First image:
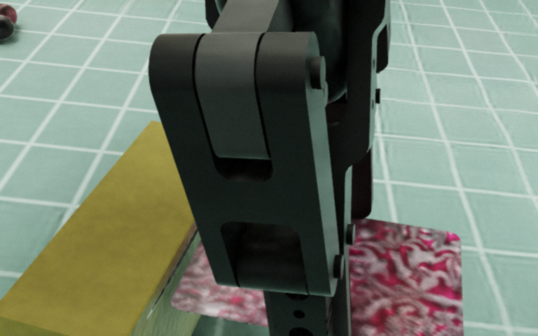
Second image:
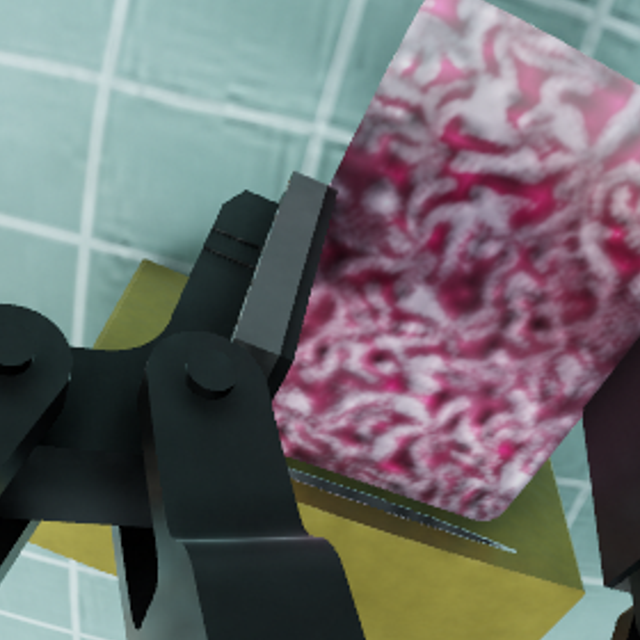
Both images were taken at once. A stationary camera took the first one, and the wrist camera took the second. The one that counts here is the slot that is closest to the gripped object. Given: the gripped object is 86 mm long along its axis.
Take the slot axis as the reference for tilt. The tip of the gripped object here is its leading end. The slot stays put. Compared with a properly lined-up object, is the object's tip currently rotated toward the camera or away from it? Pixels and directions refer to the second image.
The tip is rotated 4.1° away from the camera.
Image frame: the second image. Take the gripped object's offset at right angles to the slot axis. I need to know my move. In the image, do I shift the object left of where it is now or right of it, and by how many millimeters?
Right of it, 3.4 mm
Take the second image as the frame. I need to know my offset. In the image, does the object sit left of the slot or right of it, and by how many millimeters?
Left of it, 3.4 mm
